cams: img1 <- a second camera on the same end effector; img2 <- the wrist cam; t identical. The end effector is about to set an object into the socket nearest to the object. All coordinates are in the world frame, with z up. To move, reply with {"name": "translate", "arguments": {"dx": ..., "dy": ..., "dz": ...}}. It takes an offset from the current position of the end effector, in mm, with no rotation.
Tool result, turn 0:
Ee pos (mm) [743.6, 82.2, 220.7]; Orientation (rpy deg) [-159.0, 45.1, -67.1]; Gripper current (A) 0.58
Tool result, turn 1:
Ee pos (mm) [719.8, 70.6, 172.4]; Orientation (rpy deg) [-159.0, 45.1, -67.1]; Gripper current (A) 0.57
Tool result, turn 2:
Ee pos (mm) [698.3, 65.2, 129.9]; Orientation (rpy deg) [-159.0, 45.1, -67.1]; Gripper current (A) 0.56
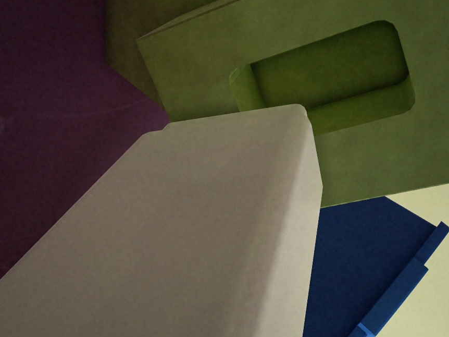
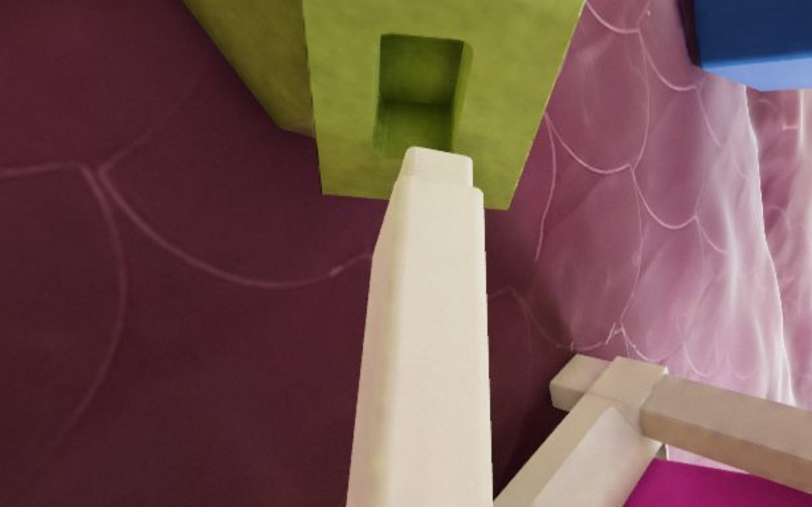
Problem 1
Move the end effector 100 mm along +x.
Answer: {"name": "translate", "arguments": {"dx": 100.0, "dy": 0.0, "dz": 0.0}}
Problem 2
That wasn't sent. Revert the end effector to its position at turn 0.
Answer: {"name": "translate", "arguments": {"dx": 45.3, "dy": 17.0, "dz": 90.8}}
